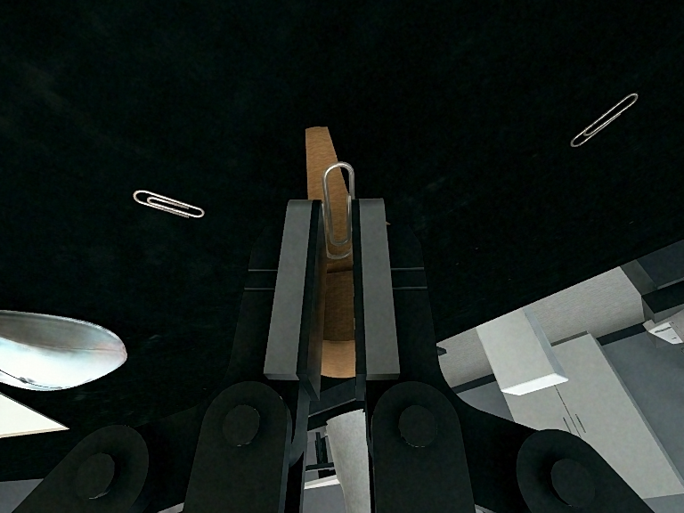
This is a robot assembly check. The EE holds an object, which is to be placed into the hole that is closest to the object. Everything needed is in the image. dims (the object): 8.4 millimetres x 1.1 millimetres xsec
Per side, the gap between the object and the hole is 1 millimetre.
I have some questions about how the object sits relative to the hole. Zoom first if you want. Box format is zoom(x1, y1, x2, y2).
zoom(270, 180, 450, 360)
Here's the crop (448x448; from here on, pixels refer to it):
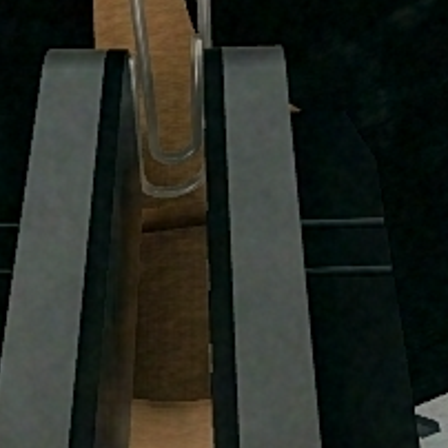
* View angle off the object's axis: 40.0°
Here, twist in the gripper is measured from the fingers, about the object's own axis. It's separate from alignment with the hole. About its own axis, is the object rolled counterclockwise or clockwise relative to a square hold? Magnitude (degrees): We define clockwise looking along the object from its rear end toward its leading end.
Counterclockwise, 16.0°
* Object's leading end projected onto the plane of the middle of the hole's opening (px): (177, 237)
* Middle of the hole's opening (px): (176, 217)
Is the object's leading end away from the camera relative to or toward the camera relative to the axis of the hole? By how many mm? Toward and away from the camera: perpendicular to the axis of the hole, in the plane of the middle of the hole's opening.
Toward, 2.8 mm
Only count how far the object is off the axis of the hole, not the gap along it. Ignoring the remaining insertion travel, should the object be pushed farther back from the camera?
Yes.
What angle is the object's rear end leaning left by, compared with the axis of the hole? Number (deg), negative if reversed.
1.1
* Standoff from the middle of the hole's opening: 8.5 mm
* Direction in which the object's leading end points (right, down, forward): [0.03, 0.64, 0.76]
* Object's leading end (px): (176, 194)
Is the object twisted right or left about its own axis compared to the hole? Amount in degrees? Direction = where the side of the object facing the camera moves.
Right, 6.9°
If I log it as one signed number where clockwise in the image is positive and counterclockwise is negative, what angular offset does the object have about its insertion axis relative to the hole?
-6.9°
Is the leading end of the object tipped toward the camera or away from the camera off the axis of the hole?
Toward
